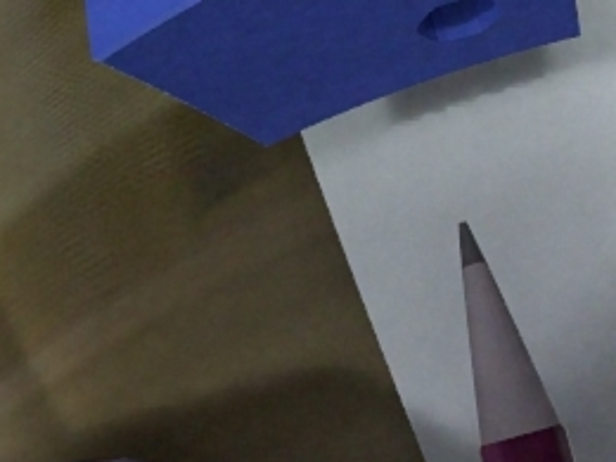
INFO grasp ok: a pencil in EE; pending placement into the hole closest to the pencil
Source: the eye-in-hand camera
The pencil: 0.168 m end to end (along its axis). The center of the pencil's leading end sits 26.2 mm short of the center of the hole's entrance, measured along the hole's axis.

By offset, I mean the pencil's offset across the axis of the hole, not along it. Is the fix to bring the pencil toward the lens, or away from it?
Away from the lens, 7.9 mm.
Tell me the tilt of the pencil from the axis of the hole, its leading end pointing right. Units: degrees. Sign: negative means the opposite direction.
0
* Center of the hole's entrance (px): x=459, y=20
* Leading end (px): x=462, y=222
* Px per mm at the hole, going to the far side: 4.2
